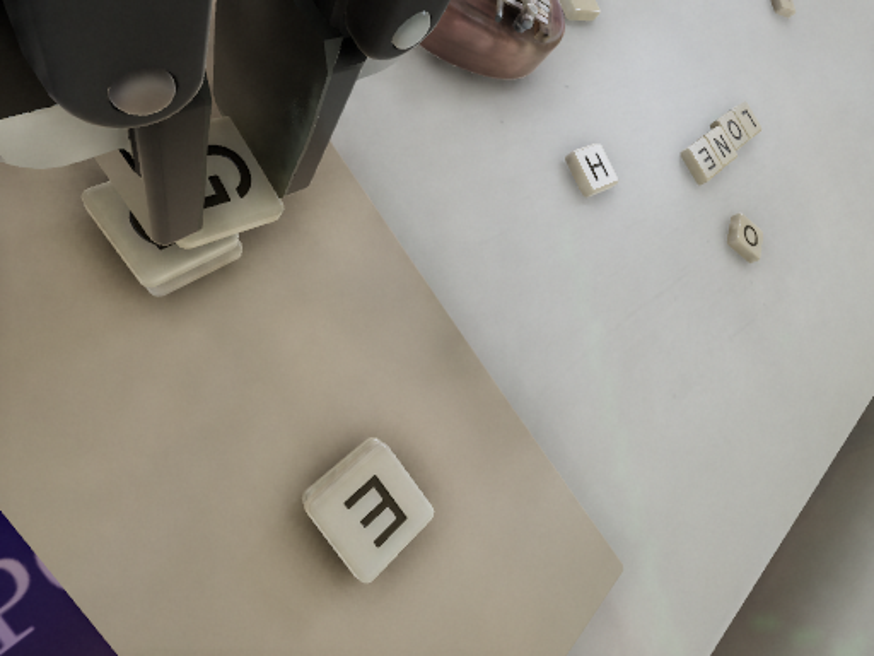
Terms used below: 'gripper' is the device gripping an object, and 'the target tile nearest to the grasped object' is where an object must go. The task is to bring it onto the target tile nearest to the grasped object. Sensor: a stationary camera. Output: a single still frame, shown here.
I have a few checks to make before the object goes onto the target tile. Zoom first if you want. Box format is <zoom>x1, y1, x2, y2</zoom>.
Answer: <zoom>0, 50, 370, 420</zoom>
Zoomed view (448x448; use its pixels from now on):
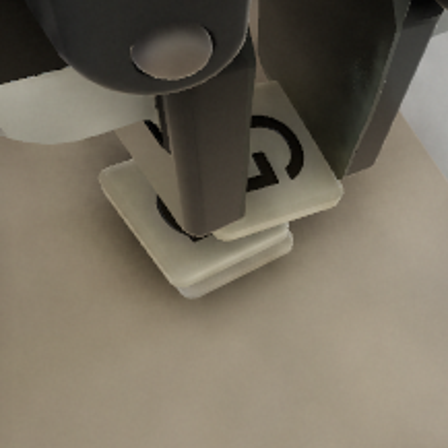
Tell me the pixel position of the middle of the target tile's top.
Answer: (198, 199)
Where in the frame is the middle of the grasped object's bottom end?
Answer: (253, 164)
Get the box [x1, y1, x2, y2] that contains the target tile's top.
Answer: [90, 123, 294, 283]
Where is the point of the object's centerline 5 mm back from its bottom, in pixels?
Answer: (256, 151)
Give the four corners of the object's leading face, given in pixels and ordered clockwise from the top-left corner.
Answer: (151, 119), (285, 91), (341, 204), (218, 245)
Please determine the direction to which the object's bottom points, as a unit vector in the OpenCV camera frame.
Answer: [-0.50, 0.13, 0.85]
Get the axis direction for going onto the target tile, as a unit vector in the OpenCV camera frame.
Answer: [-0.44, 0.23, 0.87]
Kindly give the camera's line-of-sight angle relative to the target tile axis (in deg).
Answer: 25
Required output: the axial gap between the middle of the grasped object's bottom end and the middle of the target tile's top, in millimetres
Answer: 5.6
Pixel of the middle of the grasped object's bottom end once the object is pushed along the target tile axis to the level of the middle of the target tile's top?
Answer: (252, 182)
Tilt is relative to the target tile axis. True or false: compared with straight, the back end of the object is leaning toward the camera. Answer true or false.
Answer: true
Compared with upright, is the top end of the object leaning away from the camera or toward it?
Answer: toward
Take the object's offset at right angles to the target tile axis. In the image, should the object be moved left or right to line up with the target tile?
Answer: Left
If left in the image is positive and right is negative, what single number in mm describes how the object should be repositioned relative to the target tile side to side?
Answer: +7.4 mm
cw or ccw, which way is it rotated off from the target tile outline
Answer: cw
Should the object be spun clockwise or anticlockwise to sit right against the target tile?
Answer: anticlockwise
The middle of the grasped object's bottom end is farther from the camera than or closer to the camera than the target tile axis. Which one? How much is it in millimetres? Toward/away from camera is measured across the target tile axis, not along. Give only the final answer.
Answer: 3.7 mm farther
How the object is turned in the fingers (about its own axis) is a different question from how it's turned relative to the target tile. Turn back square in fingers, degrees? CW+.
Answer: -6°
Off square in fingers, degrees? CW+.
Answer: +6°
